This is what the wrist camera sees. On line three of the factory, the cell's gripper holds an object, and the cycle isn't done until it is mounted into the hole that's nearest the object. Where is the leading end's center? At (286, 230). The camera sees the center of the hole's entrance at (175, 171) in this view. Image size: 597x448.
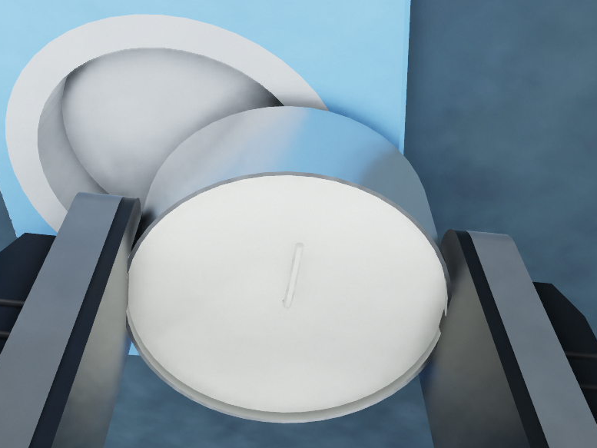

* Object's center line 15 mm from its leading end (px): (285, 310)
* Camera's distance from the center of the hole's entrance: 10.2 cm
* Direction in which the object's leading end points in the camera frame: [0.01, -0.46, 0.89]
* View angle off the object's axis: 37°
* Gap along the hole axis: 6 mm
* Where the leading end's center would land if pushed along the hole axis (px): (291, 202)
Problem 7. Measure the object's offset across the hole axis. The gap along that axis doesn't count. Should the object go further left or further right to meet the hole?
left
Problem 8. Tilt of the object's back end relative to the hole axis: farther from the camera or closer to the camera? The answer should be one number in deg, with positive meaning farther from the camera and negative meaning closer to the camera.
-8
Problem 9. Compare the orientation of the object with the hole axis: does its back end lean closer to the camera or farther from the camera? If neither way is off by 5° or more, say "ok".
Closer
